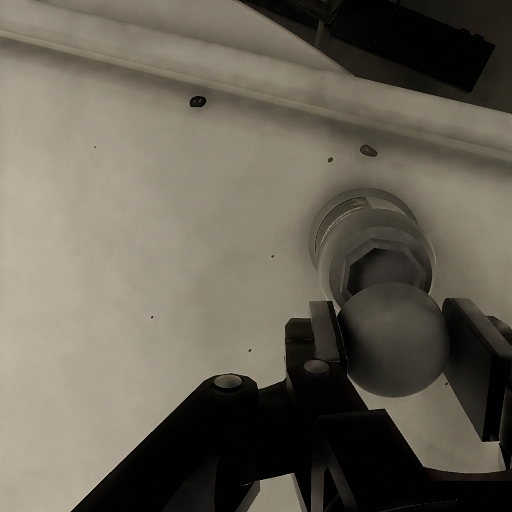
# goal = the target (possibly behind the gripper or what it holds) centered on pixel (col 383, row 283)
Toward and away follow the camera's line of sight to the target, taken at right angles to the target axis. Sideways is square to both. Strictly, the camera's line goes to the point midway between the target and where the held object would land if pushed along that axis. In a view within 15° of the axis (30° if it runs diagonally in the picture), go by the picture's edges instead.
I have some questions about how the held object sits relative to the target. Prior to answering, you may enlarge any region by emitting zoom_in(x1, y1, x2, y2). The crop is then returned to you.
zoom_in(262, 210, 512, 460)
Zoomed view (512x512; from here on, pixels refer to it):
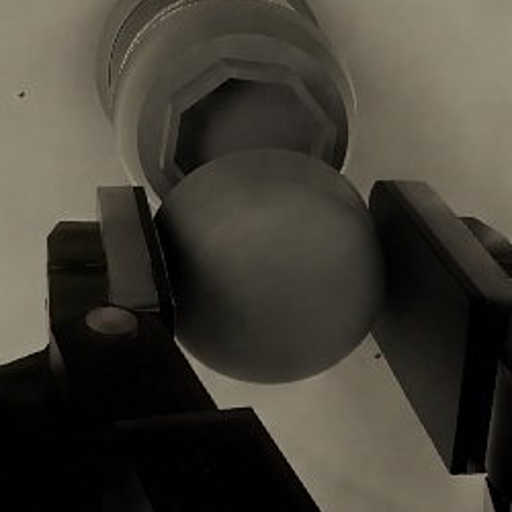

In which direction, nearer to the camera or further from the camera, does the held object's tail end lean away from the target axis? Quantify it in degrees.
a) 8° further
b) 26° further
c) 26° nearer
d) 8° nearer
a

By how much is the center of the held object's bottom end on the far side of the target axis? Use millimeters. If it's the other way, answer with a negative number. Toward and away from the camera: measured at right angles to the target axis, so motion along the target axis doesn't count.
11.1

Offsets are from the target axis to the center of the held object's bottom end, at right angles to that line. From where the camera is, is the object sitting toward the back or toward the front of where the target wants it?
back

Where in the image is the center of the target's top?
[248, 151]

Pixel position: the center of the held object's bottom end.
[259, 255]

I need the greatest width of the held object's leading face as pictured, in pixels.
232 px

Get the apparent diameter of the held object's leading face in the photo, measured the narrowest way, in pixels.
204 px

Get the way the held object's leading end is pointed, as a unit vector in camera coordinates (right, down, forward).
[0.02, -0.32, 0.95]

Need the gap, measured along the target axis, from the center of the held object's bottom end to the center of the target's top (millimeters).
10.5 mm

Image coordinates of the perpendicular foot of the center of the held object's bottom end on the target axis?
[257, 170]

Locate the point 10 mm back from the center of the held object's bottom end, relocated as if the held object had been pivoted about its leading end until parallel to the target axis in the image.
[269, 281]

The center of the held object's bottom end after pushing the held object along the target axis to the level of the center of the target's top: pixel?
[250, 230]

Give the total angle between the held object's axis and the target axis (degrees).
8°
